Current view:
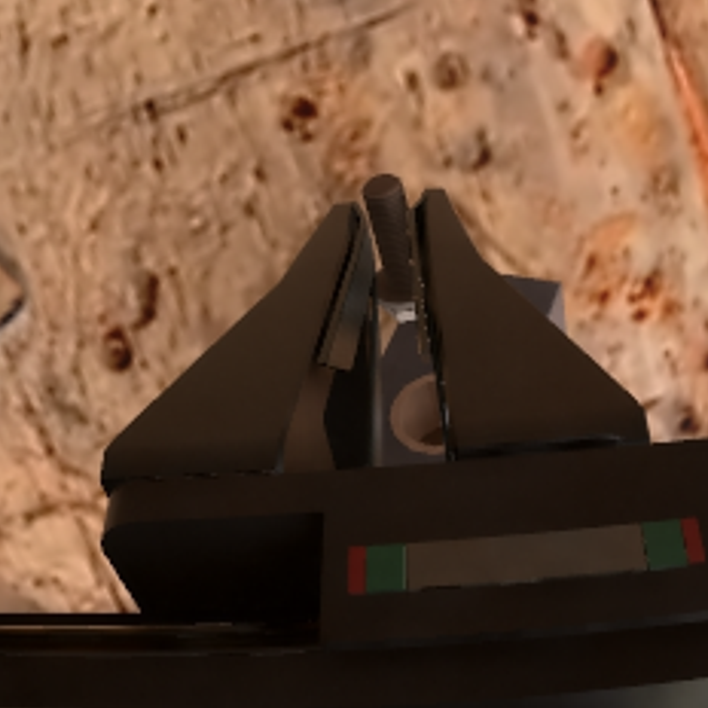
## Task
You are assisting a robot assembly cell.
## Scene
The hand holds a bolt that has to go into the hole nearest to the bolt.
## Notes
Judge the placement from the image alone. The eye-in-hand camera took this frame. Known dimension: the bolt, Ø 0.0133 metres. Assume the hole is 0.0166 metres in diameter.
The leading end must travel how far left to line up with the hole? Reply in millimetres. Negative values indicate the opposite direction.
0

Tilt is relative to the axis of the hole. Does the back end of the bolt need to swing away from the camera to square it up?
No

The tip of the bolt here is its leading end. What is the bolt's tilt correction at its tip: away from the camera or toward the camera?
The tip needs 8° away from the camera.

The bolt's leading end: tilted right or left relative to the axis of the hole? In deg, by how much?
0°

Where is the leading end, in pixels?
(413, 306)

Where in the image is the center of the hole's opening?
(439, 411)

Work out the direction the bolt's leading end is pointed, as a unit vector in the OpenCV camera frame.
[0.20, 0.76, 0.61]

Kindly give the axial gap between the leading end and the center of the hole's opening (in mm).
31

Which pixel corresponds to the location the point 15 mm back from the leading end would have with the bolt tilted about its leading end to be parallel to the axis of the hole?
(398, 246)

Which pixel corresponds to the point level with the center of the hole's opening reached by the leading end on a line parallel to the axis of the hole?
(438, 409)
